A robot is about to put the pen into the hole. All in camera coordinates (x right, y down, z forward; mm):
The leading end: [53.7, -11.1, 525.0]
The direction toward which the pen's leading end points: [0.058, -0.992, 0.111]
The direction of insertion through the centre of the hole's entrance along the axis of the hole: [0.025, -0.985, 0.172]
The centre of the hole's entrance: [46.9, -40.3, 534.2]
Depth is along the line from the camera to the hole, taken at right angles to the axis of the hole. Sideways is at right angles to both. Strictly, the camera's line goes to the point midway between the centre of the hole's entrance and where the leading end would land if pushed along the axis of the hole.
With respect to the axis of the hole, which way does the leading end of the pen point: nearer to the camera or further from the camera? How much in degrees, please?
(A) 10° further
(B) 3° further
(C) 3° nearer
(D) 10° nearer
C

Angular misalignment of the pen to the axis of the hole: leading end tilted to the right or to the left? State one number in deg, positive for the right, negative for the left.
2

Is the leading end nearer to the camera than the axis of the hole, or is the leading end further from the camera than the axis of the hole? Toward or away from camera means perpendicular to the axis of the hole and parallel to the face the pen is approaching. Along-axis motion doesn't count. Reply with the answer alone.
Nearer

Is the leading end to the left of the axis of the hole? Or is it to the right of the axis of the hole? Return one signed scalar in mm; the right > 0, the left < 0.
7.8
